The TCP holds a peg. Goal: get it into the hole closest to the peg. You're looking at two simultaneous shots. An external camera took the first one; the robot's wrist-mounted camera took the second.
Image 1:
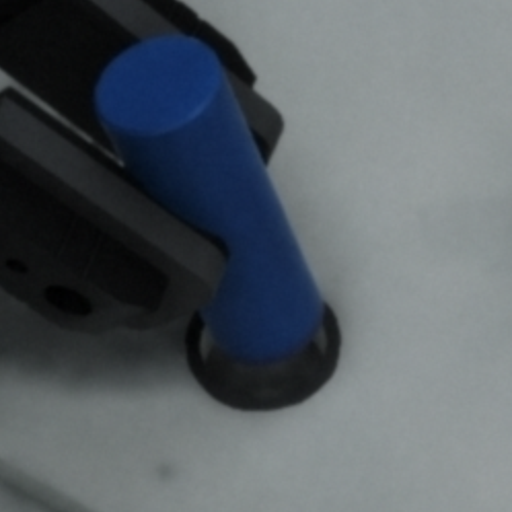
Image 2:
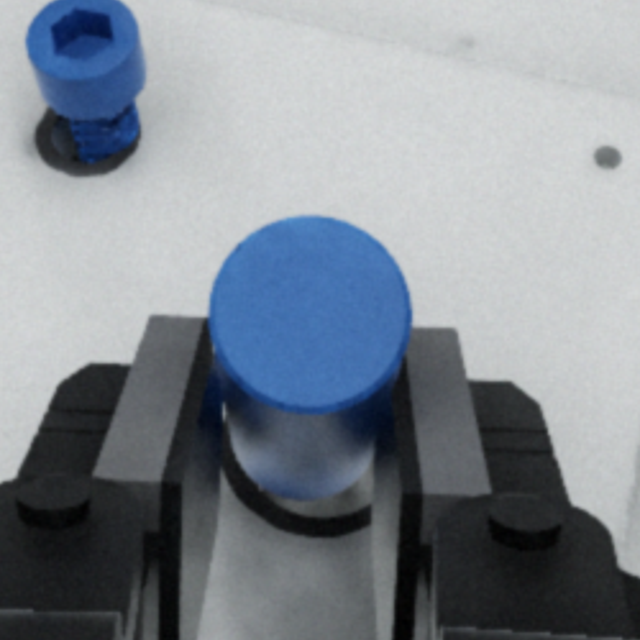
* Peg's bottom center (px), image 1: x=268, y=319
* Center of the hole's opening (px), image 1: x=263, y=343
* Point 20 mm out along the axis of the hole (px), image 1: x=259, y=264
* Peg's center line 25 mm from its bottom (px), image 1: x=216, y=209
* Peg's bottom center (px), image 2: x=304, y=426
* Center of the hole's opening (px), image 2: x=322, y=441
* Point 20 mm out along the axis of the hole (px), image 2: x=326, y=356
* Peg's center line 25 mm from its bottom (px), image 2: x=305, y=377
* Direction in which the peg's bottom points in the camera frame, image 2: [-0.02, 0.31, 0.95]
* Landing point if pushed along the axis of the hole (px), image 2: x=304, y=438
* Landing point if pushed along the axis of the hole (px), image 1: x=269, y=332

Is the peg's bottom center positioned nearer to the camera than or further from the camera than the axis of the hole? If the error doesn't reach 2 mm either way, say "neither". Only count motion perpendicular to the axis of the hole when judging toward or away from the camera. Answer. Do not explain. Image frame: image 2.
neither

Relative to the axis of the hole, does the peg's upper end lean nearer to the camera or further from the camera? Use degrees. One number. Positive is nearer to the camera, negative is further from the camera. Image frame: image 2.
+15

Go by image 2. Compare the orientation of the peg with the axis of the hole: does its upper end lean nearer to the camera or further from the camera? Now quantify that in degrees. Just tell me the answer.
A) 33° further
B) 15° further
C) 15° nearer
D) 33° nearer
C
